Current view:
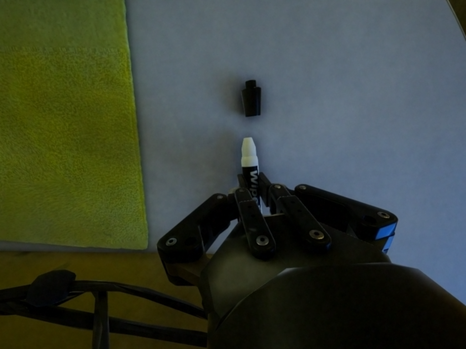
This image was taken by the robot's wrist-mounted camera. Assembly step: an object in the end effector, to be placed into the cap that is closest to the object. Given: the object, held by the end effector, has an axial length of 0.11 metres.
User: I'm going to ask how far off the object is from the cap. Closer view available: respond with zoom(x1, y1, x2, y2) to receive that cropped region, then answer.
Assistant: zoom(200, 90, 300, 190)
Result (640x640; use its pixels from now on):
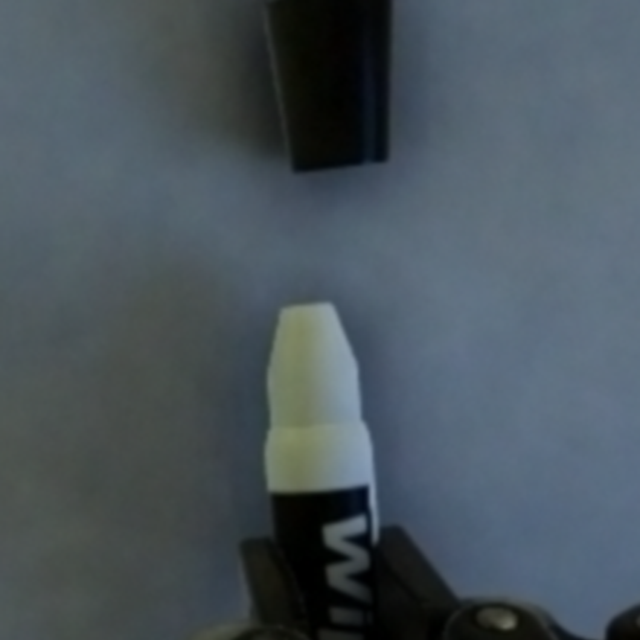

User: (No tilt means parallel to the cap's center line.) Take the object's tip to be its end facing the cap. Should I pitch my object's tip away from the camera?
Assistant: No.

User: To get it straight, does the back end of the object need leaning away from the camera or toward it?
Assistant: Away from the camera

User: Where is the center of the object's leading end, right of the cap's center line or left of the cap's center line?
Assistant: Left
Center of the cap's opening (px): (339, 165)
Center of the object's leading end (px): (307, 306)
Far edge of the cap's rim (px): (339, 165)
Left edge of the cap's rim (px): (292, 171)
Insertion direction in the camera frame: [-0.12, -0.93, -0.34]
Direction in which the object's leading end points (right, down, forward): [-0.09, -0.99, -0.14]
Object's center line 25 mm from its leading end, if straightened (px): (319, 458)
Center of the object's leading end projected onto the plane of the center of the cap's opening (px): (295, 171)
